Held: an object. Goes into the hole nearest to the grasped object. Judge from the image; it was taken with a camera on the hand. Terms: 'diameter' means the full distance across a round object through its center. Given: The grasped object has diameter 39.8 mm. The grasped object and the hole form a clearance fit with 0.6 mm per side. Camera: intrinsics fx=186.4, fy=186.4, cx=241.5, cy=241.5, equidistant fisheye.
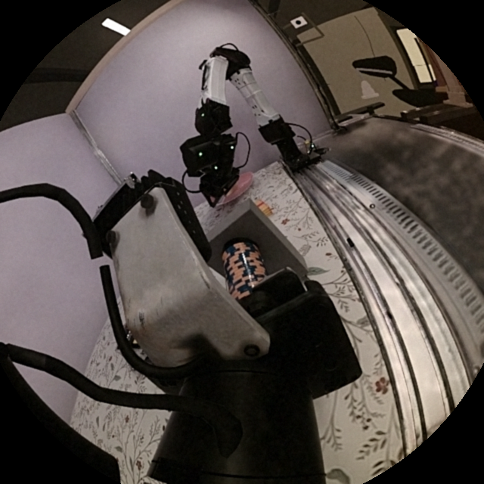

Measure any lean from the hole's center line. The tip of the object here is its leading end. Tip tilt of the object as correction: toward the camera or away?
As correction, the tip should be tilted 6° away from the camera.

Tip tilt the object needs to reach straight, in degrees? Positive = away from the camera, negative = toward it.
+6°

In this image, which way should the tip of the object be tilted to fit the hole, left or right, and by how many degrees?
Right, 14 degrees
